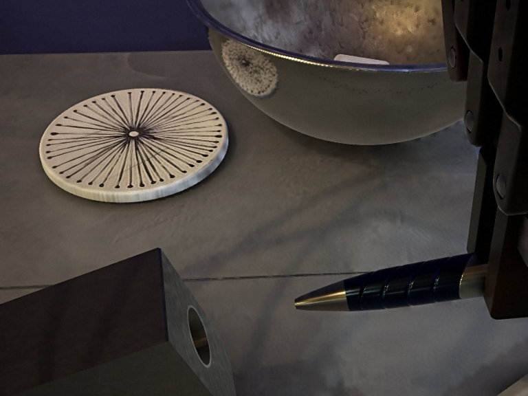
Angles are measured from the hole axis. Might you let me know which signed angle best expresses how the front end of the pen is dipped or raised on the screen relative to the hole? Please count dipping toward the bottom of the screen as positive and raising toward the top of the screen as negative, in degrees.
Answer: -9°
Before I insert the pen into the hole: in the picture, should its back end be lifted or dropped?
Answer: Lifted
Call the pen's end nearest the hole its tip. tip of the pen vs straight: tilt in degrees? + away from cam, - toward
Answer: +4°
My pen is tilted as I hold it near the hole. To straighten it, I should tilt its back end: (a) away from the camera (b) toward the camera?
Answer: a
